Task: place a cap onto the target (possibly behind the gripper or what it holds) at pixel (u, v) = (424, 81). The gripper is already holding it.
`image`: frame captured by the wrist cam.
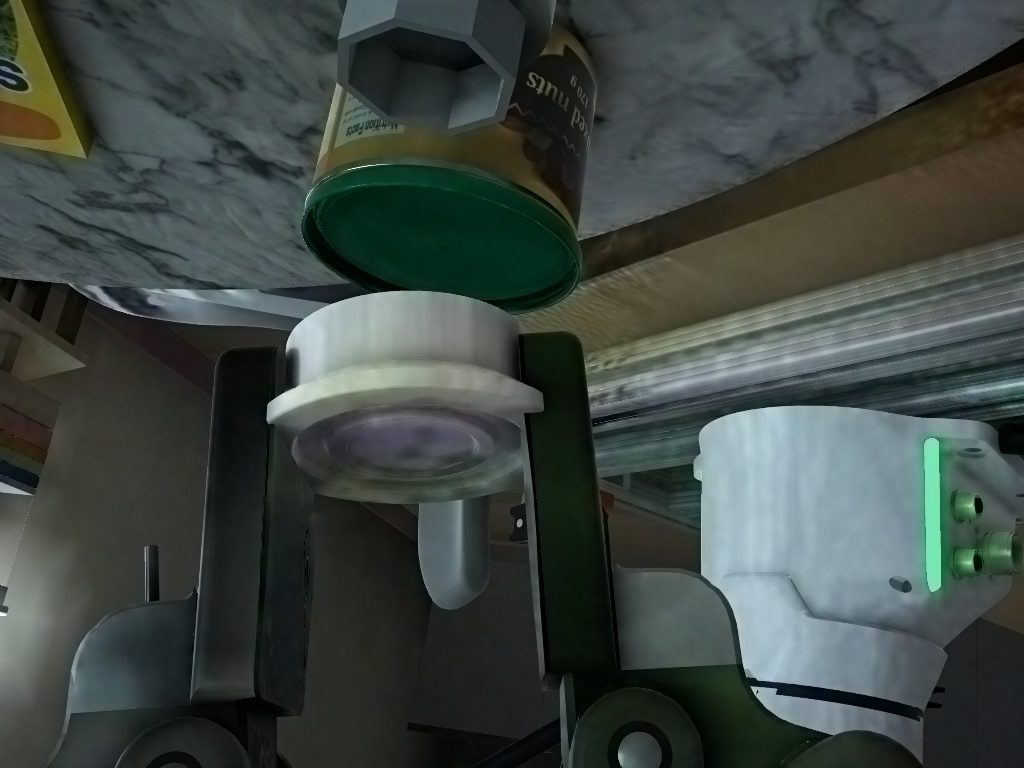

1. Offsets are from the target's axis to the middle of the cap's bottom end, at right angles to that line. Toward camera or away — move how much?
2 mm toward the camera.
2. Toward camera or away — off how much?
2 mm away from the camera.
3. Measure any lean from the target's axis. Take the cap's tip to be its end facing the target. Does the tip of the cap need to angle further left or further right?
Further right
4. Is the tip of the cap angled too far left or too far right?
Too far left
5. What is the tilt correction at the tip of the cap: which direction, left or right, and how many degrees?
Right, 10°
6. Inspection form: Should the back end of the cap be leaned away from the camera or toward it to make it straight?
The back end should be leaned 8° away from the camera.
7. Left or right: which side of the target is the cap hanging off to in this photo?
right
